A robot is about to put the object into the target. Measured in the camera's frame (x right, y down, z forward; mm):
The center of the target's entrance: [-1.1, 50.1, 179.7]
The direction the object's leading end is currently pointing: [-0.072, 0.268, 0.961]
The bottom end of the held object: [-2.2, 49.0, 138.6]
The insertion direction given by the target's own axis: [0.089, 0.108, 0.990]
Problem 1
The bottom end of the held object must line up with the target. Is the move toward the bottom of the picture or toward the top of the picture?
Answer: Up
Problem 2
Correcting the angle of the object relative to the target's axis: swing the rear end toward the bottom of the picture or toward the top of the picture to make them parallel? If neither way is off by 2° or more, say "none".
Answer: Down
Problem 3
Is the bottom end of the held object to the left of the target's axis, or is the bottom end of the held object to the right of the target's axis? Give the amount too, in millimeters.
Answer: Right, 2.6 mm
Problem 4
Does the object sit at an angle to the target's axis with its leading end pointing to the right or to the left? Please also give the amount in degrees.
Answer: Left, 9.2°
